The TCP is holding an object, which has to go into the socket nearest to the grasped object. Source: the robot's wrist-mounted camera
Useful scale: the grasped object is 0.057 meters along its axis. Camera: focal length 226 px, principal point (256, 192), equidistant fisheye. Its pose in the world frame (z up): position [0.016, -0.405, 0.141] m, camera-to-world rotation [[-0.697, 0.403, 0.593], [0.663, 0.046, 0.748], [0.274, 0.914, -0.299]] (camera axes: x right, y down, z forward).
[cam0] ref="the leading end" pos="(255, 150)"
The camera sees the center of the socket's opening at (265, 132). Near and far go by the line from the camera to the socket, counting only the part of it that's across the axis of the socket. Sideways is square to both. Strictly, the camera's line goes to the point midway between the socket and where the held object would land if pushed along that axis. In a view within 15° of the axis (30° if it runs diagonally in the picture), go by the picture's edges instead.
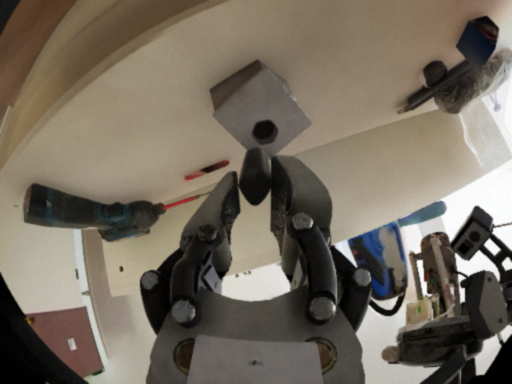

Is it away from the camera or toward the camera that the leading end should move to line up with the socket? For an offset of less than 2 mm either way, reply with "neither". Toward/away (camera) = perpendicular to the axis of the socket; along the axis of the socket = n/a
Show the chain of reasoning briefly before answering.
Leading end at (255, 150), socket at (265, 132)
Gap along the axis ≈ 3.5 mm
Pushed straight in, it lands at (255, 148)
Its miss has a component of 12.0 px away from the camera
Scale that way ≈ 1.31 px/mm
Offset = 12.0 / 1.31 = 9.2 mm
=> toward
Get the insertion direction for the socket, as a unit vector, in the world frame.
[0.38, 0.56, -0.74]
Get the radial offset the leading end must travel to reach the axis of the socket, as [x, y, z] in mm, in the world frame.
[-12.5, -0.1, -6.5]
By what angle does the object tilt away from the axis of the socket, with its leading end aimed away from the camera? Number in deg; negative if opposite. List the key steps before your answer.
Leading end at (255, 150)
50 mm back along its center line: (255, 194)
If it were straight, that would be at (264, 182)
The difference has a component of 9.1 px away from the camera
At about 1.66 px/mm, that's 9.1 / 1.66 = 5.5 mm
Its back end leans asin(5.5 / 50) = 6° that way, so its leading end points toward the camera
=> -6
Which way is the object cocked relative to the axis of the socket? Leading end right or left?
right
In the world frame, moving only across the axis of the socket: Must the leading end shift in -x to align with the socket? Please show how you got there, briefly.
Move right ≈ 10.7 mm, along [-0.85, 0.53, -0.03]
Move away from the camera ≈ -9.2 mm, along [0.38, 0.63, 0.68]
x: 10.7 × -0.85 + -9.2 × 0.38 = -12.6 mm
=> yes
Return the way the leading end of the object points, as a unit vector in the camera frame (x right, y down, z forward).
[0.01, -0.62, 0.78]
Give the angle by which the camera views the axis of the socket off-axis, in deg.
17°
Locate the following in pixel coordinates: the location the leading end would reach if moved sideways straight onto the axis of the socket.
(265, 133)
